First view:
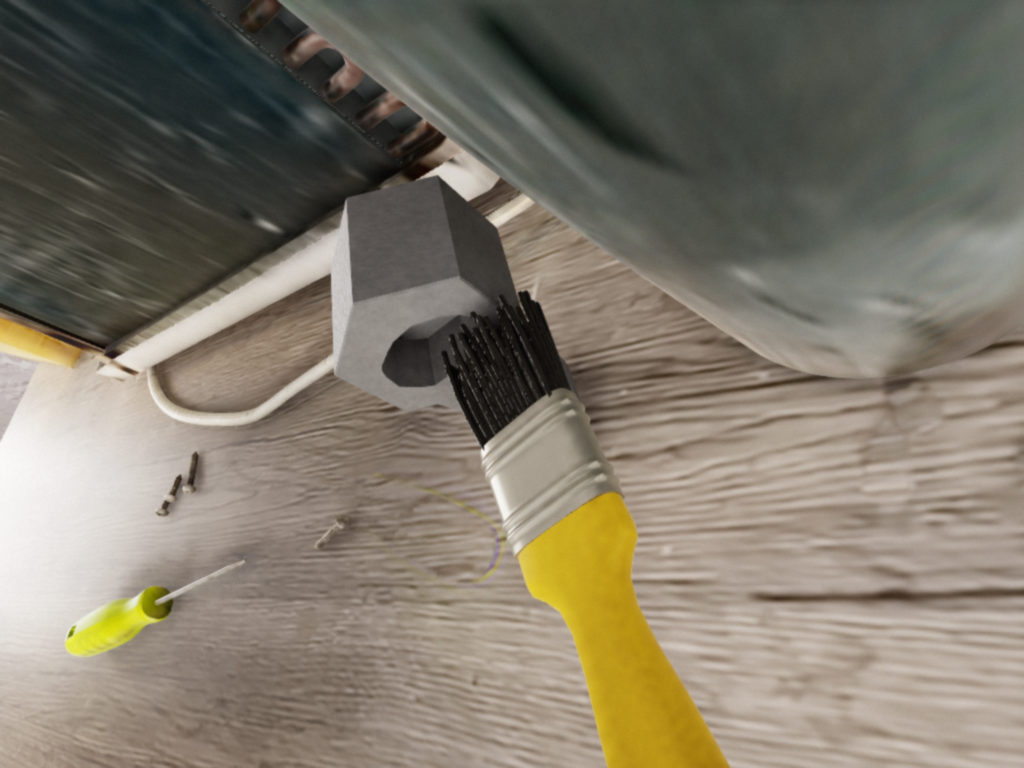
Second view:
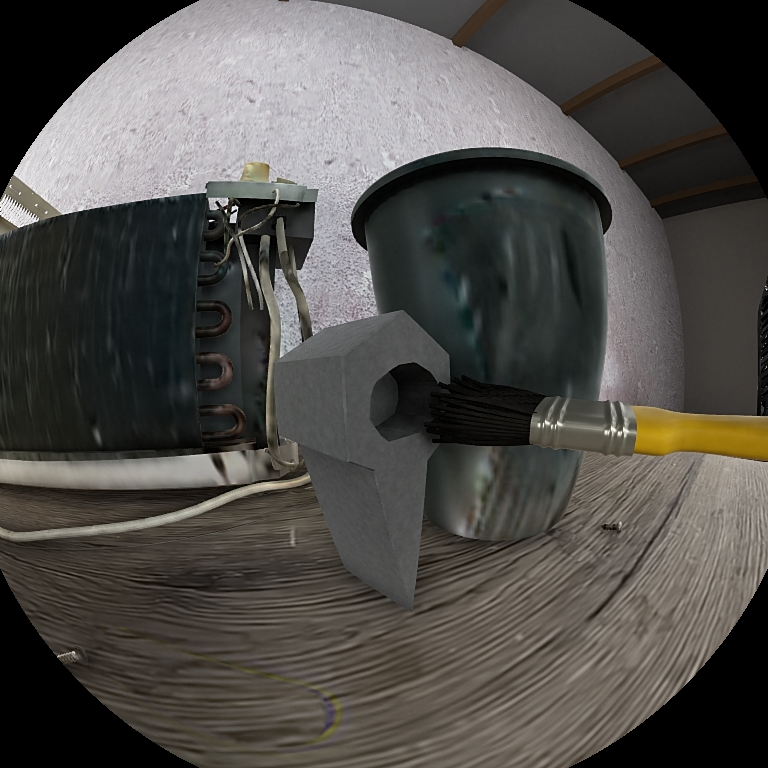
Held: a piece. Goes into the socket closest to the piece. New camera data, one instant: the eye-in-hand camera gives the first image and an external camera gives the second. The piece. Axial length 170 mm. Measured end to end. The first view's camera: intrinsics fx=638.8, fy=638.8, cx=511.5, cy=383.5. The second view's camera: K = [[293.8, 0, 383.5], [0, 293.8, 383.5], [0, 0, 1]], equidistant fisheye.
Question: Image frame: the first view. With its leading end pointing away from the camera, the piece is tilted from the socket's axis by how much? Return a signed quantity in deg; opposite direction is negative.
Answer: 0.5

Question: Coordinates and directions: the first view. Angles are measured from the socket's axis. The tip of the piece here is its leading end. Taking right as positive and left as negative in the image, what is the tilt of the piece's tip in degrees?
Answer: -6.0°

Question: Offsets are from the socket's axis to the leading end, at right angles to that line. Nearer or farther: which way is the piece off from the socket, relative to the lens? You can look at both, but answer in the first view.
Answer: Nearer

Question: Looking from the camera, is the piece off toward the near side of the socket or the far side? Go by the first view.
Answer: Near side

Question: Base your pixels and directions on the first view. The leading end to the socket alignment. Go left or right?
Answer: left
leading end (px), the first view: (488, 330)
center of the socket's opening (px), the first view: (430, 352)
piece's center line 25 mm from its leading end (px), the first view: (518, 405)
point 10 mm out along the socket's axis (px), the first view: (435, 381)
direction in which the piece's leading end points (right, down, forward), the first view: [-0.30, -0.73, 0.61]
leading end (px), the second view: (444, 407)
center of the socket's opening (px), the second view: (408, 399)
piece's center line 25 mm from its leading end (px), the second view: (519, 415)
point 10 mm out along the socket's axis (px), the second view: (437, 401)
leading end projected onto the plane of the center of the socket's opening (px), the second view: (441, 406)
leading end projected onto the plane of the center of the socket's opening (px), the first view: (487, 326)

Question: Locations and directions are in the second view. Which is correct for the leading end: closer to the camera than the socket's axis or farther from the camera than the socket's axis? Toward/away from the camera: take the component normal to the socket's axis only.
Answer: farther

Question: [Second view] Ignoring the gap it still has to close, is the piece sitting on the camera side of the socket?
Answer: No
